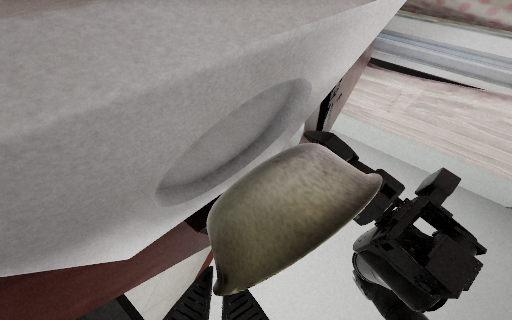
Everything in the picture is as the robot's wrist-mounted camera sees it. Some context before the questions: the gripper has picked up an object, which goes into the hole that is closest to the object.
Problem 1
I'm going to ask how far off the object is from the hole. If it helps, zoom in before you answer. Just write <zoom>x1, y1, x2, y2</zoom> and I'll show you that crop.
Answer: <zoom>70, 10, 350, 290</zoom>
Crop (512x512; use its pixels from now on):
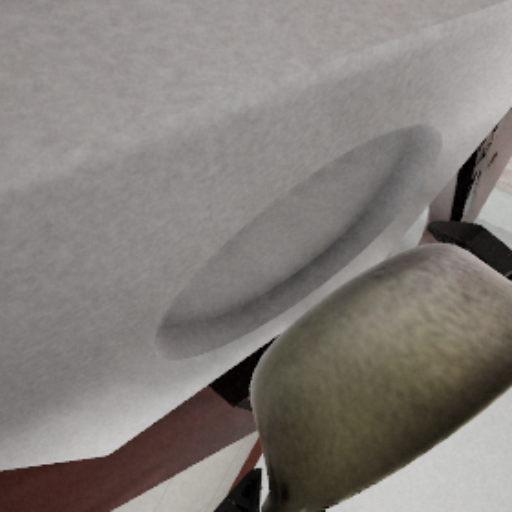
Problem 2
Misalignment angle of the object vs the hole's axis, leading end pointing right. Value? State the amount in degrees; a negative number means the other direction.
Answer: 4
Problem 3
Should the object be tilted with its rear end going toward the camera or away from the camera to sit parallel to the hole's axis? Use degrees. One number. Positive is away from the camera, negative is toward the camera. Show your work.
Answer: If it were straight, the object would be seen about 83° from end-on
It's seen about 83° from end-on
Its rear end leans 83 - 83 = 0°
Answer: 0
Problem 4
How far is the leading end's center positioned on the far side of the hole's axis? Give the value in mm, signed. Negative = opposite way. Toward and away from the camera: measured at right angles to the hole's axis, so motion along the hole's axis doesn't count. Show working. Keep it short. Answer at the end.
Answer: Leading end at [341, 296], hole at [313, 257]
Gap along the axis ≈ 9.5 mm
Pushed straight in, it lands at [324, 276]
Its miss has a component of 21.6 px away from the camera
Scale that way ≈ 0.67 px/mm
Offset = 21.6 / 0.67 = 32.2 mm
Answer: 32.2
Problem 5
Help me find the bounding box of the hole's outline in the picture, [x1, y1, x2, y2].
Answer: [155, 125, 441, 359]
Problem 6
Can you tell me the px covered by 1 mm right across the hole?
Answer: 3.7
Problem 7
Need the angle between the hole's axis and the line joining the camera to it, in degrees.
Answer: 76°
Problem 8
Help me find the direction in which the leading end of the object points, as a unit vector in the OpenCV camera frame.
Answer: [-0.56, -0.81, 0.18]
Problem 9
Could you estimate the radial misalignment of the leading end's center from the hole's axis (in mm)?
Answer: 32.3 mm
